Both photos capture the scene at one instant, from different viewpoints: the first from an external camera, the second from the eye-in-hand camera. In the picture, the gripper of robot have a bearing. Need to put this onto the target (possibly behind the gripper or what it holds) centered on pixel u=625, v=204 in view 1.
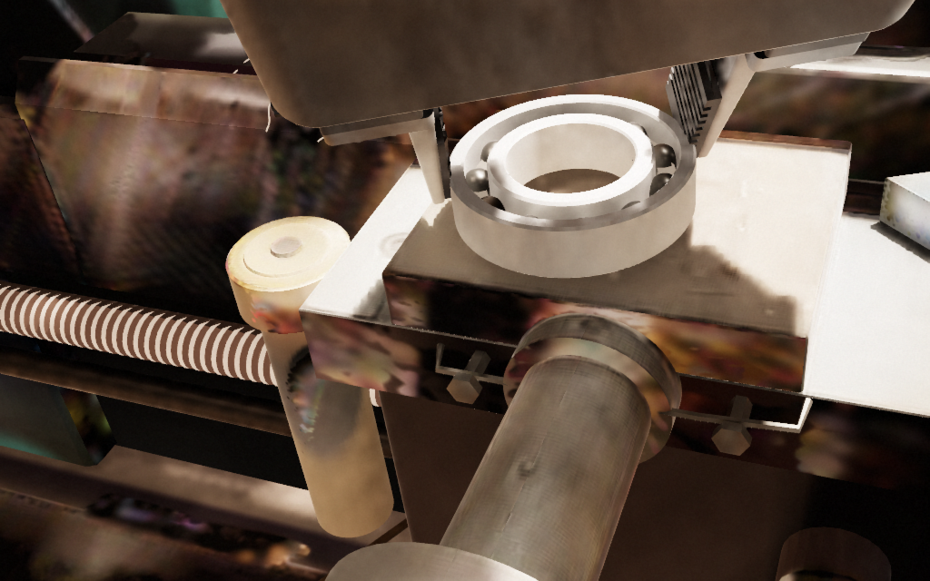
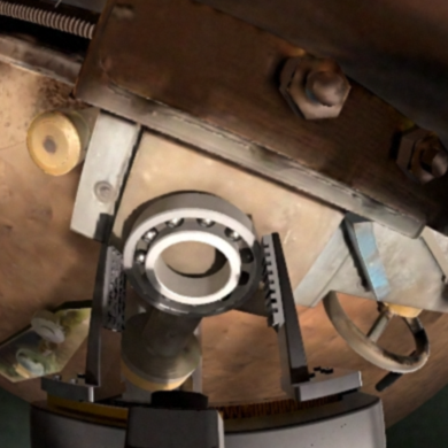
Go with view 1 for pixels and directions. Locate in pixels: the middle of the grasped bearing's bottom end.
[573, 204]
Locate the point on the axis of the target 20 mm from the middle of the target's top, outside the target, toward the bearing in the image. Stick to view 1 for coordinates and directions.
[623, 146]
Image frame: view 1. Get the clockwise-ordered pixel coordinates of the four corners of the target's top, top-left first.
[494, 108], [853, 140], [809, 339], [377, 273]
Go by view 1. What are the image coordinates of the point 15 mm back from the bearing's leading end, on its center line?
[570, 161]
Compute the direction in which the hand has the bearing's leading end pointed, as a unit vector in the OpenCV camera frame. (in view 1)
[0.12, 0.77, 0.63]
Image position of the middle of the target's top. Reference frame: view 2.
[223, 241]
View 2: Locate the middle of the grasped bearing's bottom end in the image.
[194, 252]
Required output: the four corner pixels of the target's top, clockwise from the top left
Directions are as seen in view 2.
[148, 115], [353, 202], [273, 319], [101, 267]
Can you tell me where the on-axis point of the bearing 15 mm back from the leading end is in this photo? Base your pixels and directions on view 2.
[192, 269]
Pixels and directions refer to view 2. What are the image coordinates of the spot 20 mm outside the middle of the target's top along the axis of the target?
[225, 263]
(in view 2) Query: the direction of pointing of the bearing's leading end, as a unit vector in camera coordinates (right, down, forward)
[-0.03, -0.34, 0.94]
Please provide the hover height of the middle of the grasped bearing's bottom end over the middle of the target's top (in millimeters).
4.7 mm
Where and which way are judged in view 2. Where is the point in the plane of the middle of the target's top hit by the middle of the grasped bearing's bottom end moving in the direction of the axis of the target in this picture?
[194, 247]
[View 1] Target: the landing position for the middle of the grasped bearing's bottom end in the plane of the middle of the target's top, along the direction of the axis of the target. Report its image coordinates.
[574, 217]
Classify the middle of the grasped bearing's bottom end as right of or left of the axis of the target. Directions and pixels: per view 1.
left
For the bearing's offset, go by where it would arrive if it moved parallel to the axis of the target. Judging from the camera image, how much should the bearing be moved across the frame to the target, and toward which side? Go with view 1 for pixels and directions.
15.2 mm toward the right
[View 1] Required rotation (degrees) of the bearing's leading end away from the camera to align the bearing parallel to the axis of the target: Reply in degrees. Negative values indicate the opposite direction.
-1.3
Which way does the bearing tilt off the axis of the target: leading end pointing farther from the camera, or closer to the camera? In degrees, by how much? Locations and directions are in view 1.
farther, 1.3°
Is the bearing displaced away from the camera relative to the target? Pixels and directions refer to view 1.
No
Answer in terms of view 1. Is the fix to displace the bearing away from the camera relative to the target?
Yes
